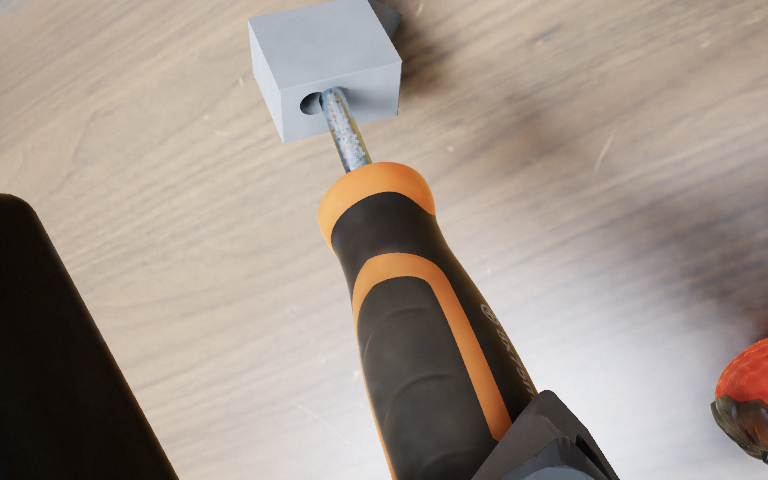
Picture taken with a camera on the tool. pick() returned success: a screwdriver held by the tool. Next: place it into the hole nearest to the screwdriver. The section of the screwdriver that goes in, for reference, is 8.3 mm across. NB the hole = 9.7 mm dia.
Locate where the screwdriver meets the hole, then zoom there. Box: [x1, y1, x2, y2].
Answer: [260, 40, 380, 160]
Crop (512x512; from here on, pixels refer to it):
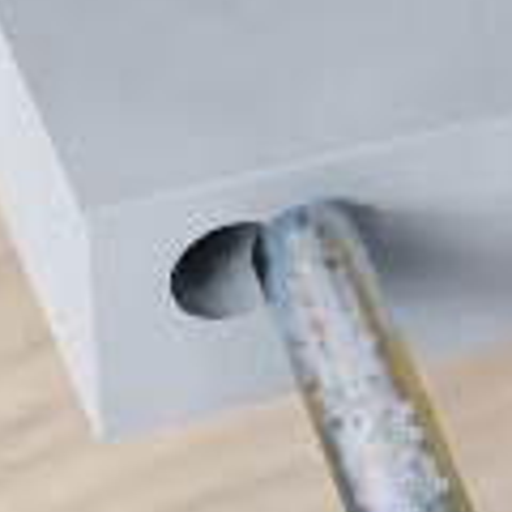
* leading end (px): (305, 248)
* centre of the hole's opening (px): (232, 271)
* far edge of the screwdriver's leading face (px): (323, 288)
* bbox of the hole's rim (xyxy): [170, 221, 293, 319]
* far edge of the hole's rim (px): (251, 311)
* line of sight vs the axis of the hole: 47.1°
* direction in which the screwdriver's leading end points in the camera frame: [-0.28, -0.71, 0.65]
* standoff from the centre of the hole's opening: 2 mm
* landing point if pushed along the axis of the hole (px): (297, 232)
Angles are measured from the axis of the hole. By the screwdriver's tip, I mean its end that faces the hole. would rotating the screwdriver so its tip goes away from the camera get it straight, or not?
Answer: no
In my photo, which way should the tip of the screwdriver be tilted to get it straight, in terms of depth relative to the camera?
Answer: Toward the camera
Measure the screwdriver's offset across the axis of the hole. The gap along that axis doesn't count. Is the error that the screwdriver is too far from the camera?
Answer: No
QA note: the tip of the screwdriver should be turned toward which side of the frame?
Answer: Left
